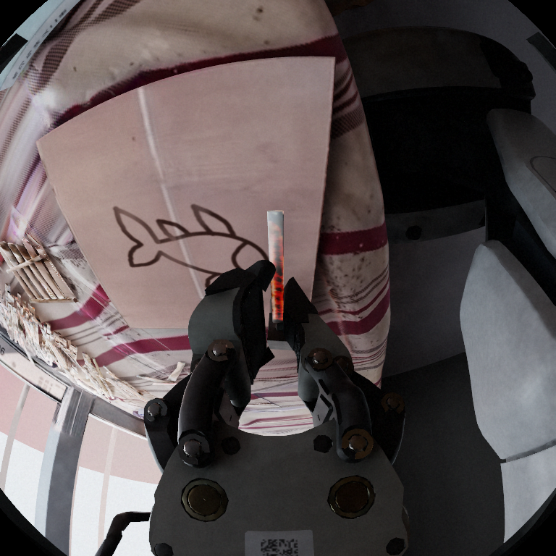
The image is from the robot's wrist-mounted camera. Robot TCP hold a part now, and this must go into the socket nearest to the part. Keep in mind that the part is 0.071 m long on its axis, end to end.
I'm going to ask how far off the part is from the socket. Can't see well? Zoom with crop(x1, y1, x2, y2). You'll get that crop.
crop(220, 260, 320, 360)
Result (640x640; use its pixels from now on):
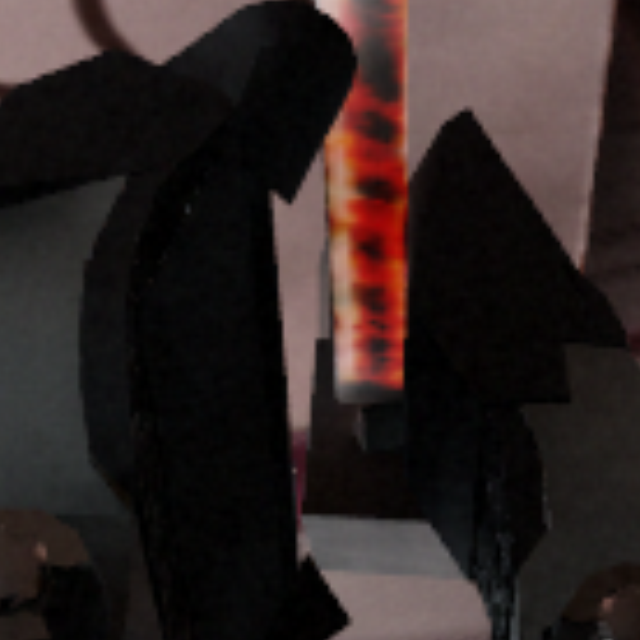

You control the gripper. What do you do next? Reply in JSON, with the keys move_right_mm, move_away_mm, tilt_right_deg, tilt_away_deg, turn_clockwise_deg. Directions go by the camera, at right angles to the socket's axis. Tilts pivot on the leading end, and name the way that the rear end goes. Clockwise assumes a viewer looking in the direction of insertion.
{"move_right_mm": 3.5, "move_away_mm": -2.4, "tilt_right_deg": -1, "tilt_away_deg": -20, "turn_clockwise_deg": 0}

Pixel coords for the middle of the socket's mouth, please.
(411, 426)

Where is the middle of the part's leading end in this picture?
(372, 399)

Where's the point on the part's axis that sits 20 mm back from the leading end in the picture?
(367, 252)

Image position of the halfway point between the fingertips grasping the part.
(366, 193)

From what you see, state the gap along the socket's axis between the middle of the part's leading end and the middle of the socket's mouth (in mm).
2

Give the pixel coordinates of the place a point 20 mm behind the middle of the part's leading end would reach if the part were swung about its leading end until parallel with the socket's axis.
(365, 324)

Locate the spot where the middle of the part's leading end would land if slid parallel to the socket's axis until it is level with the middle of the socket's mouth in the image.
(372, 403)

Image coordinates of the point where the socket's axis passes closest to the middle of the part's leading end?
(411, 422)

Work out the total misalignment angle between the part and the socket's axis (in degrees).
20
